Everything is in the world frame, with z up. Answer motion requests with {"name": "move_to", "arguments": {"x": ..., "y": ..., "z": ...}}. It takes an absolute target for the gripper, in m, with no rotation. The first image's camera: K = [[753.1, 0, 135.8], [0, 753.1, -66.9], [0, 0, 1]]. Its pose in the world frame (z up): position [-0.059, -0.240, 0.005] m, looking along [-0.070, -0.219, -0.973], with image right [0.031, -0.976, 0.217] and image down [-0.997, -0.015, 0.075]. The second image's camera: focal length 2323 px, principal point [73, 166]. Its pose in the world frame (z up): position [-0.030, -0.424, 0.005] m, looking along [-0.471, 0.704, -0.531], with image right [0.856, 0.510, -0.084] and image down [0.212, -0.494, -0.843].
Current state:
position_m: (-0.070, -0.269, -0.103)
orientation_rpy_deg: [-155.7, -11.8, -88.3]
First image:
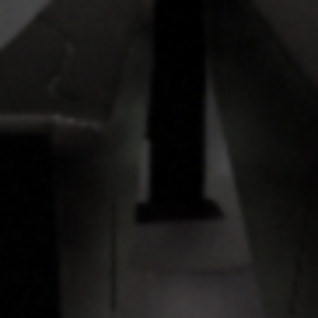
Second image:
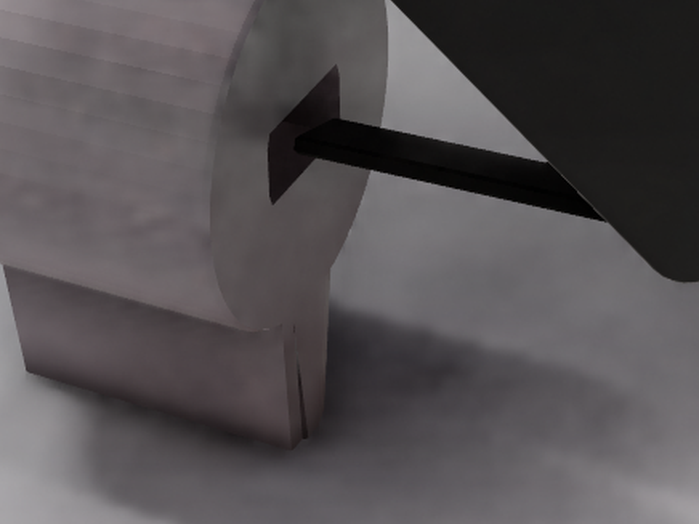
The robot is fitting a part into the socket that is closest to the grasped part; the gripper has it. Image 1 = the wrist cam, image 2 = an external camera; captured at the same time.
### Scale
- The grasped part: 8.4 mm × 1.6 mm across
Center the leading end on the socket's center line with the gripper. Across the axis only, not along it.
{"name": "move_to", "arguments": {"x": -0.070, "y": -0.269, "z": -0.103}}
